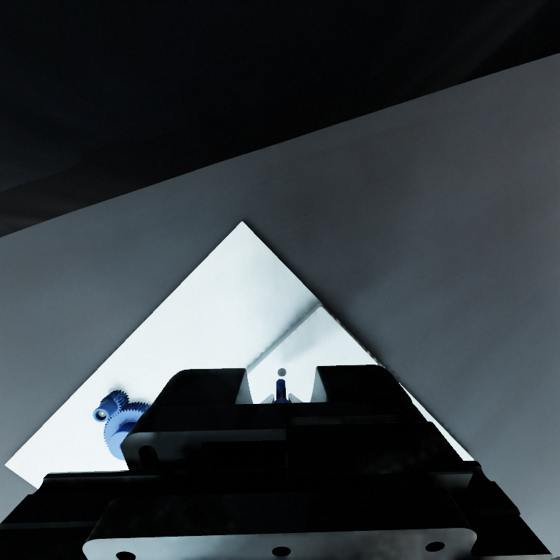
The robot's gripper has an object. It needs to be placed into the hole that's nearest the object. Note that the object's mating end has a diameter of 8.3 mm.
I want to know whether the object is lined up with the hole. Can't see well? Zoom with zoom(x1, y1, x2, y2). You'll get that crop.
zoom(220, 350, 320, 450)
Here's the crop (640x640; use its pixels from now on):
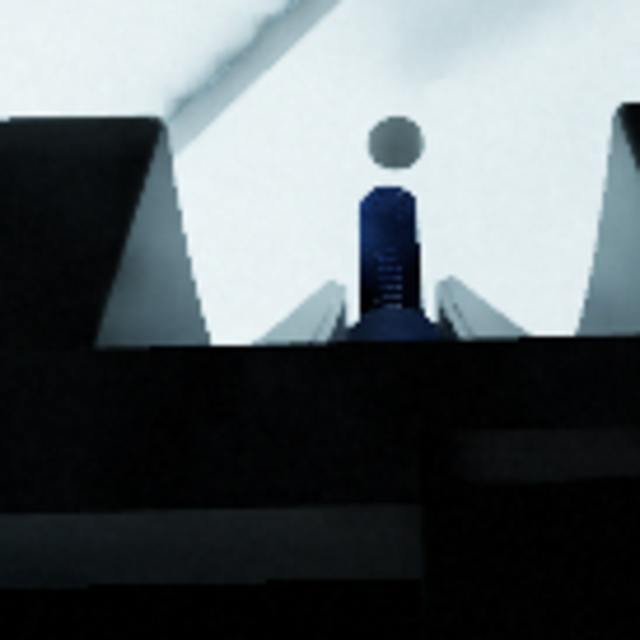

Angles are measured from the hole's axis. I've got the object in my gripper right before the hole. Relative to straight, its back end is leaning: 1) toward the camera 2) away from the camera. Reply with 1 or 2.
2

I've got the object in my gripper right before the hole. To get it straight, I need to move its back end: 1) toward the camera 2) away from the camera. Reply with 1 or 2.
1

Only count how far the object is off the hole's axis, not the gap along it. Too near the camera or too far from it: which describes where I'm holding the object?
Too near the camera.

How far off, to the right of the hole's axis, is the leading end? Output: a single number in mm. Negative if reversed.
-2

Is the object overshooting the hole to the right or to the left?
left
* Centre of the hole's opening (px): (395, 143)
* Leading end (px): (387, 206)
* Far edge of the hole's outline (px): (396, 170)
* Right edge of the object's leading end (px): (417, 204)
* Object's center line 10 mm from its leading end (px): (389, 269)
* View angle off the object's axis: 46°
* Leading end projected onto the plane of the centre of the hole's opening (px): (384, 122)
